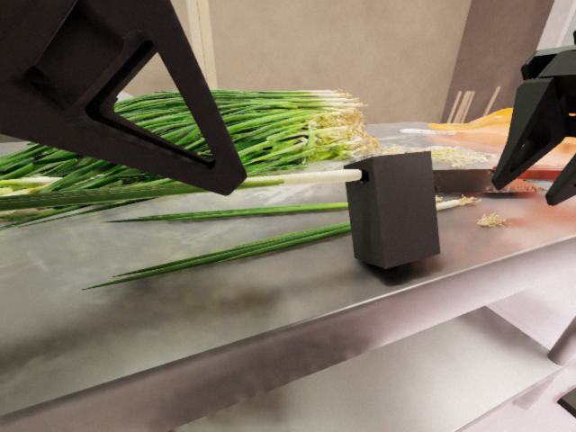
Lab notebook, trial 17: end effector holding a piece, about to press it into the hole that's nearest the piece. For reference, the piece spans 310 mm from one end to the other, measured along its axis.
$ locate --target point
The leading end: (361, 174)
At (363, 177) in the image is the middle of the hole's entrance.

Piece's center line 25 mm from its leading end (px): (320, 177)
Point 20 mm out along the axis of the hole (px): (333, 181)
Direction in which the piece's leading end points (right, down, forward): [0.96, -0.12, 0.25]
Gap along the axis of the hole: 2.5 mm
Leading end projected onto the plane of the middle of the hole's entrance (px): (364, 173)
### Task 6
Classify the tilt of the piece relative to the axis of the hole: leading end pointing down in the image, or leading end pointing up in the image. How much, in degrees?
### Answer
Down, 2.2°
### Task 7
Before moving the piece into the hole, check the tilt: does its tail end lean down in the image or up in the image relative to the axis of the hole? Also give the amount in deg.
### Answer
Up, 2.2°
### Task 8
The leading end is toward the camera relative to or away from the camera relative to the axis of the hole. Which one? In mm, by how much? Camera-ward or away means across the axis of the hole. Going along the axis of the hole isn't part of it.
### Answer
Toward, 0.9 mm
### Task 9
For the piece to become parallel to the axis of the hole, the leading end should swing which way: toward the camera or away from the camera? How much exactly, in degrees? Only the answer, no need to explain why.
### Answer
Away, 3.4°
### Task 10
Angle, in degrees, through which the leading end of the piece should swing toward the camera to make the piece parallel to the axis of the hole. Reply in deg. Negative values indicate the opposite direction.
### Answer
-3.4
